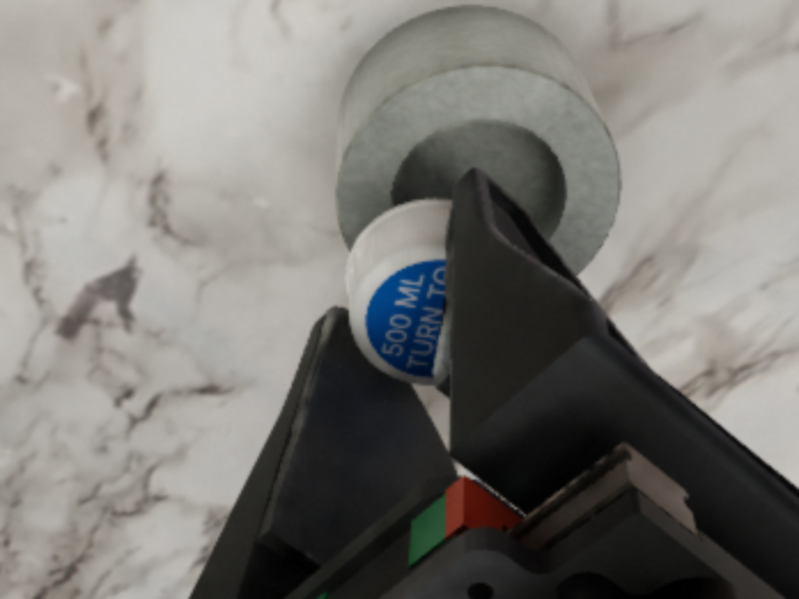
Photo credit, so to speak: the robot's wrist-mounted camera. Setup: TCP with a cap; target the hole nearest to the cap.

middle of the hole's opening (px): [478, 200]
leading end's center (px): [431, 273]
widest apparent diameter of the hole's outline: 177 px
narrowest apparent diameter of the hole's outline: 154 px
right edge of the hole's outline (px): [566, 185]
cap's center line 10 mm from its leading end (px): [435, 304]
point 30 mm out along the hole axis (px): [496, 289]
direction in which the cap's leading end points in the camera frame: [-0.01, -0.58, 0.81]
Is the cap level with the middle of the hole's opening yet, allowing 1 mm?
no
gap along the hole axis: 9 mm
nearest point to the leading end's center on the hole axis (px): [483, 225]
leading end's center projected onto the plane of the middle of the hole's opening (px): [428, 247]
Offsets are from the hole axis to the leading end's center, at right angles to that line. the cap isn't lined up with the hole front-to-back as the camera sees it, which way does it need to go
forward, toward the camera
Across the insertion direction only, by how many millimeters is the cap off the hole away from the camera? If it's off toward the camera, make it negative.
+8 mm
